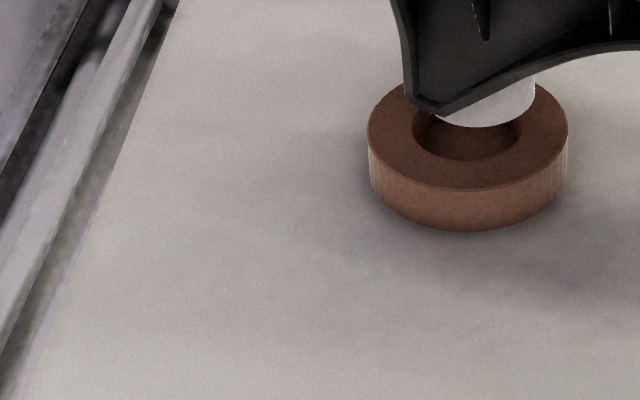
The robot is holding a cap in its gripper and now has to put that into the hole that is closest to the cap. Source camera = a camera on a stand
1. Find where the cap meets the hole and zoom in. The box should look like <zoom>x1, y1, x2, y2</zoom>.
<zoom>380, 0, 620, 240</zoom>
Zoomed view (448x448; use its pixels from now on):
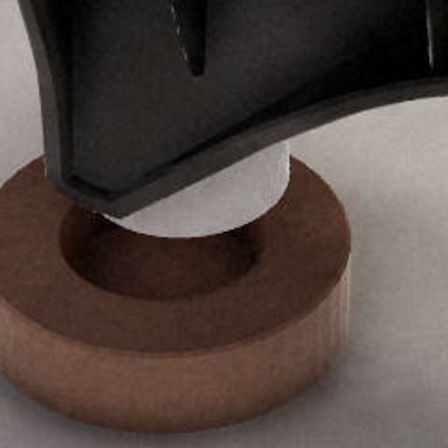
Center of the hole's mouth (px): (162, 234)
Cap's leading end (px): (187, 177)
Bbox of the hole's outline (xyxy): [58, 171, 266, 300]
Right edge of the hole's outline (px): (266, 232)
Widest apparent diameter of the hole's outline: 208 px
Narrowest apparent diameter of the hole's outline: 128 px
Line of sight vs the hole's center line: 52 degrees
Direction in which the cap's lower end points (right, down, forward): [0.11, 0.77, 0.63]
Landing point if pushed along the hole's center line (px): (188, 223)
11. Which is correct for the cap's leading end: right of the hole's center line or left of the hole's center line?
Right
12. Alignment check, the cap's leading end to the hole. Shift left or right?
Left
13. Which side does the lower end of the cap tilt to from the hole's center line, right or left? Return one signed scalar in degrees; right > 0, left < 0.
2
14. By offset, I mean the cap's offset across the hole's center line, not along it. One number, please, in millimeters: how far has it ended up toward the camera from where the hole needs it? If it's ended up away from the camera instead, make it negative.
-2 mm
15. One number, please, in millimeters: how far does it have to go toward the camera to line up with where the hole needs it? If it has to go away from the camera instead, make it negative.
+2 mm
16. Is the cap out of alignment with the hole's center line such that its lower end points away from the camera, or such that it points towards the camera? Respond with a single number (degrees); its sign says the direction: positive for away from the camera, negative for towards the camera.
-1
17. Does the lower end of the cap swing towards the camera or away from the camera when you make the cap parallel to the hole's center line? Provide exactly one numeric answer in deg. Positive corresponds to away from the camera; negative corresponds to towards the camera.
1
